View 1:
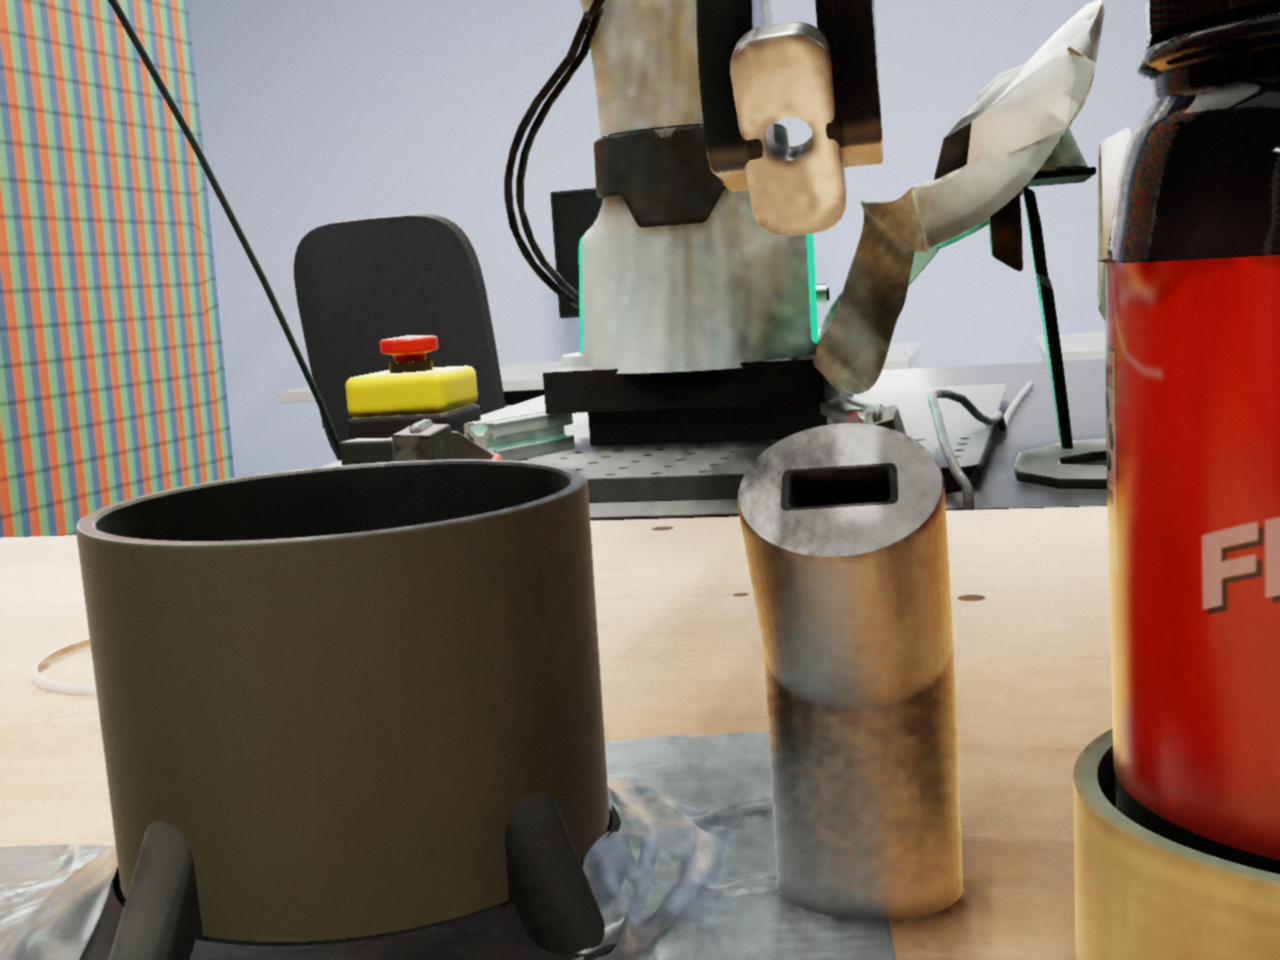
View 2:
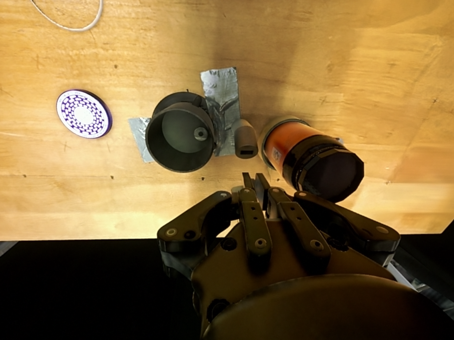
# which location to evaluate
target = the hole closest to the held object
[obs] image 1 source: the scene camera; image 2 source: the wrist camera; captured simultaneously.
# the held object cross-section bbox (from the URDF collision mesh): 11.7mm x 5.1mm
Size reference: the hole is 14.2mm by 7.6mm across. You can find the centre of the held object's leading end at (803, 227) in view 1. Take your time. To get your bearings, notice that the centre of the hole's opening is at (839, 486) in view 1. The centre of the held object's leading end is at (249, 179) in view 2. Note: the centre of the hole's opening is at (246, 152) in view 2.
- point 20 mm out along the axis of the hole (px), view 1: (825, 373)
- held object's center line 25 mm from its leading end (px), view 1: (776, 32)
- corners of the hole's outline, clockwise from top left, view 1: (789, 472), (889, 465), (890, 501), (788, 507)
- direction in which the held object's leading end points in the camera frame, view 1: [0.19, 0.82, 0.54]
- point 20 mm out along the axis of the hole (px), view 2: (248, 166)
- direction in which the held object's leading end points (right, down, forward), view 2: [-0.01, -0.80, 0.60]
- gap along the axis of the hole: 39.9 mm
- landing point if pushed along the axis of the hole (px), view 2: (246, 150)
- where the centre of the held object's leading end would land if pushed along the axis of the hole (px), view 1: (832, 466)
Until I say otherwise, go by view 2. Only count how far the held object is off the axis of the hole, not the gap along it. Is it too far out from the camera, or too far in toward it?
Too far in toward the camera, 4.5 mm.
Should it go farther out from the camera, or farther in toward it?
Farther out from the camera, 4.5 mm.
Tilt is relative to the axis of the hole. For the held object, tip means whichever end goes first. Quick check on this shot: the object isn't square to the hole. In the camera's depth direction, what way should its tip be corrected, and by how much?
Toward the camera, 6°
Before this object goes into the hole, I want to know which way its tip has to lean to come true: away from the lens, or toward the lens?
Toward the lens
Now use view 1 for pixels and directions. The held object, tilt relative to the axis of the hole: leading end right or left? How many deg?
right, 1°
